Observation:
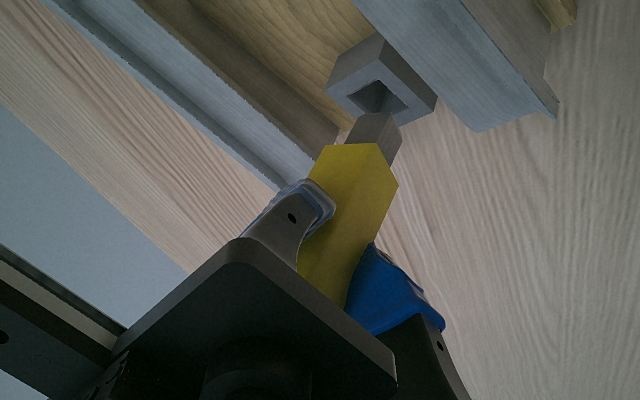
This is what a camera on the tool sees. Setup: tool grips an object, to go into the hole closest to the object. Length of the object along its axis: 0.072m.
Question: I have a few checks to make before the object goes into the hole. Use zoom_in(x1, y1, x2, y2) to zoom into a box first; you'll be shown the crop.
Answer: zoom_in(290, 10, 510, 230)
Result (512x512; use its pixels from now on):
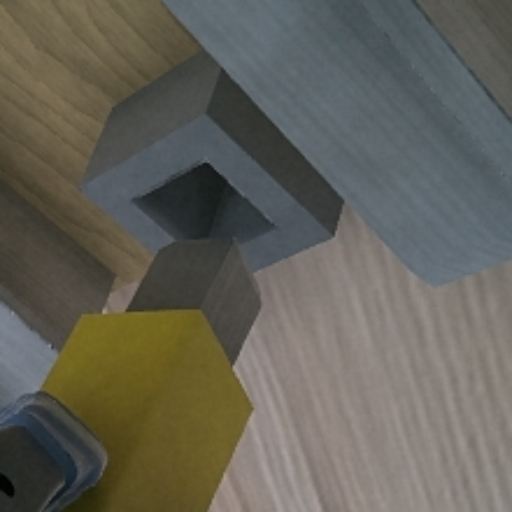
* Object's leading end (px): x=217, y=263

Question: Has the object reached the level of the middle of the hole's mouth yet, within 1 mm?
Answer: No
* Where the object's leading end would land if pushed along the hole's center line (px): x=235, y=209

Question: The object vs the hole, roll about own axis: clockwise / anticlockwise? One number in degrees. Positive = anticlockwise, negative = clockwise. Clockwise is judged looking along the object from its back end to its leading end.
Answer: -19
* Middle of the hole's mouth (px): x=202, y=213

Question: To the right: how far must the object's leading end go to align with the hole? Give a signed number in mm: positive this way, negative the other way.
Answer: -4.4

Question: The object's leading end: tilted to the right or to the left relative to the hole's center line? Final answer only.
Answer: Right

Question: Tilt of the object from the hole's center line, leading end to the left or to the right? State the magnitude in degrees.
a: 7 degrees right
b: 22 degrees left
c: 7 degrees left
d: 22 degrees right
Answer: a
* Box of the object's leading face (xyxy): [170, 232, 264, 292]
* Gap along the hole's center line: 10.5 mm
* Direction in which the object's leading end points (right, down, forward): [0.41, -0.76, 0.51]

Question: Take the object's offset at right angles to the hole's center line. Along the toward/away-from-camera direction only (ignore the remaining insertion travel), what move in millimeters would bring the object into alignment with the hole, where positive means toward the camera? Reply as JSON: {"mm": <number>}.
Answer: {"mm": -3.1}

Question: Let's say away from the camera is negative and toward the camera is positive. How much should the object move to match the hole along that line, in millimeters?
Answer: -3.1 mm
